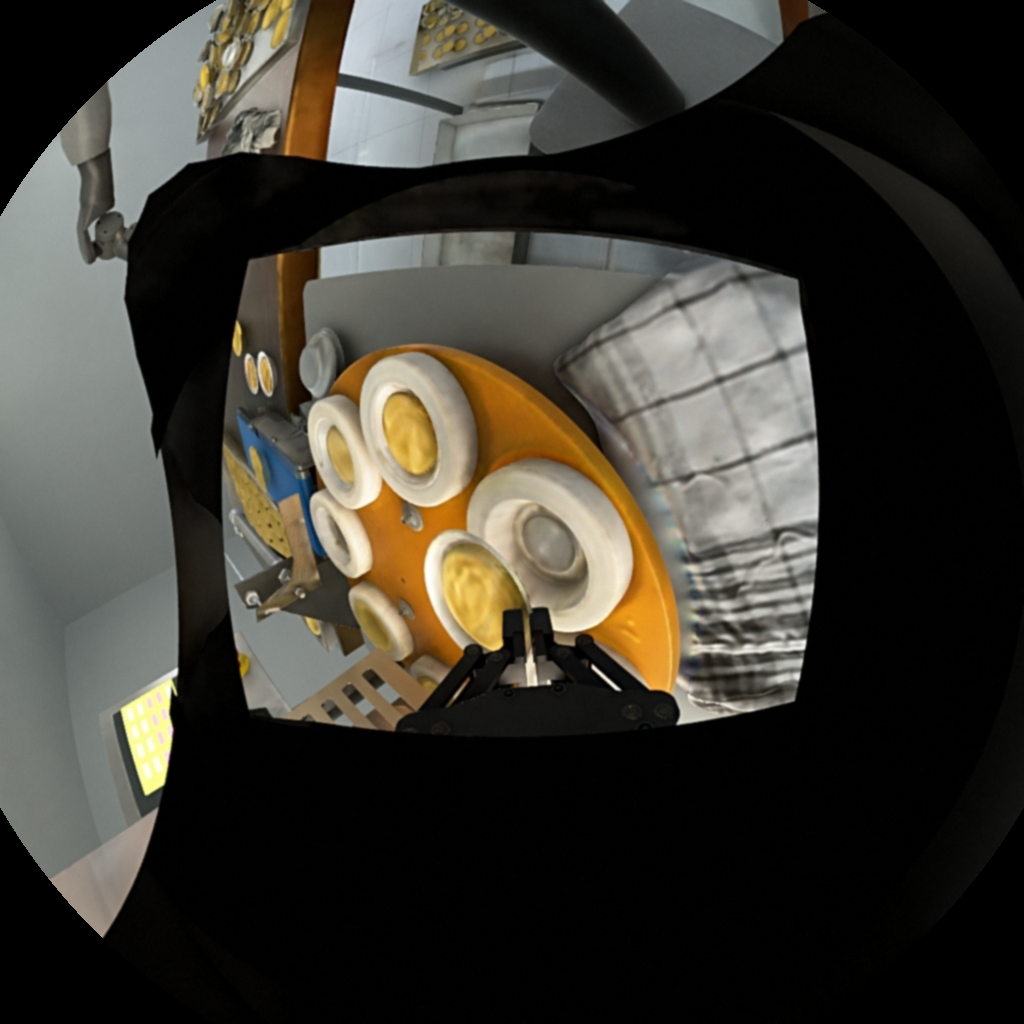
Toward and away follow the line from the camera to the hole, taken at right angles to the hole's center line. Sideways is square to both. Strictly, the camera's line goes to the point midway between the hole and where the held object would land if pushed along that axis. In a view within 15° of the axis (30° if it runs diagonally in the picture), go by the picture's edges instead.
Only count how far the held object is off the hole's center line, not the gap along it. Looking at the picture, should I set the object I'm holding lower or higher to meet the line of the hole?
higher

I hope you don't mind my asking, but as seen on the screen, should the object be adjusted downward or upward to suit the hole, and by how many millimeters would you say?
Upward, 0.9 mm

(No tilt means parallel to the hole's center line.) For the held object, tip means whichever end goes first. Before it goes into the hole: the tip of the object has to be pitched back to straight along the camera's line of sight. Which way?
Toward the lens

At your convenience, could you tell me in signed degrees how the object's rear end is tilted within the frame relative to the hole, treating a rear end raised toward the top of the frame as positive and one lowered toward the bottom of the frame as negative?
+5°

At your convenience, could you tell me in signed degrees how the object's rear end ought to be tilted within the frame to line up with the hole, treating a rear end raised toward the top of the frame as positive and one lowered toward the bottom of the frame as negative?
-5°

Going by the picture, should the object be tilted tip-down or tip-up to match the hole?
tip-up
